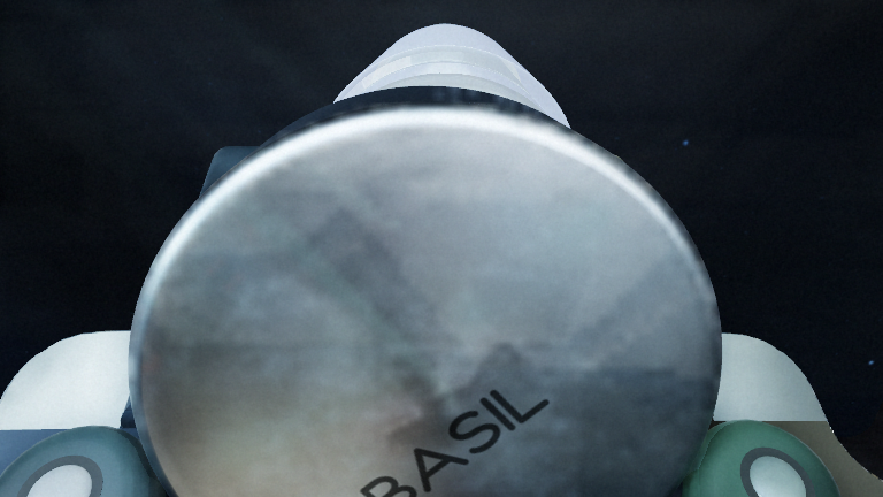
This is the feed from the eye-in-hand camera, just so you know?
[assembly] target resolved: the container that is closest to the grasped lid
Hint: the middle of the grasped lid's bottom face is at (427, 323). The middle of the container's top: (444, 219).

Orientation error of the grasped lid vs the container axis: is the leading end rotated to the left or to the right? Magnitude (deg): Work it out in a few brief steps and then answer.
Leading end at (427, 323)
10 mm back along its center line: (432, 383)
If it were straight, that would be at (424, 389)
The difference has a component of 7.8 px to the right
At about 12.59 px/mm, that's 7.8 / 12.59 = 0.6 mm
Its tail end leans asin(0.6 / 10) = 3° that way, so its leading end points to the left
Answer: 3 deg left
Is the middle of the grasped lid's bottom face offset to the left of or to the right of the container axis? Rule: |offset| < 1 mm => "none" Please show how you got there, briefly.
Leading end at (427, 323), container at (444, 219)
Gap along the axis ≈ 25.8 mm
Pushed straight on, it lands at (432, 223)
Its miss has a component of 11.6 px to the left
Scale that way ≈ 7.33 px/mm
Offset = 11.6 / 7.33 = 1.6 mm
Answer: Left
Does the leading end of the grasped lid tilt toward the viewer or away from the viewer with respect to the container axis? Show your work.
If it were straight, the grasped lid would be seen about 32° from end-on
It's seen about 28° from end-on
Its tail end leans 32 - 28 = 4° toward the viewer, so its leading end points away from the viewer
Answer: Away
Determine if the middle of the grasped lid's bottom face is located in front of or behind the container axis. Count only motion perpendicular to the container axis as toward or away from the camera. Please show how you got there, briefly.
Leading end at (427, 323), container at (444, 219)
Gap along the axis ≈ 25.8 mm
Pushed straight on, it lands at (432, 223)
Its miss has a component of 4.5 px away from the viewer
Scale that way ≈ 6.84 px/mm
Offset = 4.5 / 6.84 = 0.7 mm
Answer: Behind
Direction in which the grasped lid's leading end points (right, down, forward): [-0.06, -0.35, 0.93]
